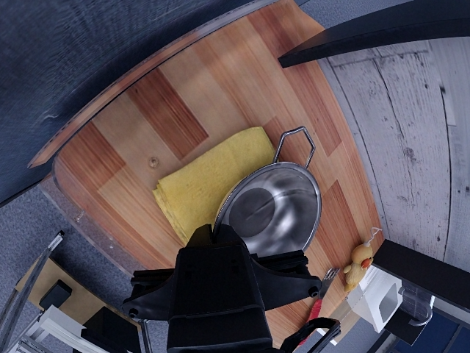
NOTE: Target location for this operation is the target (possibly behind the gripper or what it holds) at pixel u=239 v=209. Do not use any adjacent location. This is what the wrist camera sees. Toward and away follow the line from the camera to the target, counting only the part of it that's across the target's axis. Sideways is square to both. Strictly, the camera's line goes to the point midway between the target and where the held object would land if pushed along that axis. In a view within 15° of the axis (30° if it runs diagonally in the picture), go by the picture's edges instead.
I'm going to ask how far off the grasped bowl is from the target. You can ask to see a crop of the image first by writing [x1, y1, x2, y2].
[110, 30, 350, 270]
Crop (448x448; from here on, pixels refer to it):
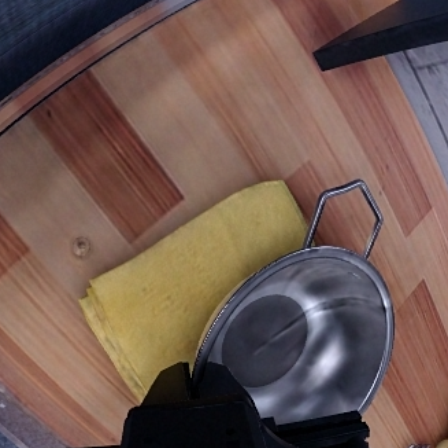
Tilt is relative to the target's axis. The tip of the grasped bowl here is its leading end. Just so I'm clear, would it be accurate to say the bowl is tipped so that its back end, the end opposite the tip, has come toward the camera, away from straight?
No
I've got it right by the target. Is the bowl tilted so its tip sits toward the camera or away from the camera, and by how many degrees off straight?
Tip toward the camera, 6°
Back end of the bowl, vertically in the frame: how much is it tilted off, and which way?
4°, down
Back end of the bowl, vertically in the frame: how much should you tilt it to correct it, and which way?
4°, up
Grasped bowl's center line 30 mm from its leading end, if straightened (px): [303, 365]
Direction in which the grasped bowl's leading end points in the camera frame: [-0.46, -0.27, 0.84]
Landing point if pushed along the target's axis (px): [259, 338]
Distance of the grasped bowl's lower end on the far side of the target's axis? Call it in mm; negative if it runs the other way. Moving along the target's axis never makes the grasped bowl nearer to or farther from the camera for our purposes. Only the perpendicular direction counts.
9.5
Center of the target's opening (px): [241, 334]
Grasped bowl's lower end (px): [265, 342]
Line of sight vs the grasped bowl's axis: 41°
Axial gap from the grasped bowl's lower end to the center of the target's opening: 5.5 mm
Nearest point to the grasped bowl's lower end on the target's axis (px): [246, 338]
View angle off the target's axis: 32°
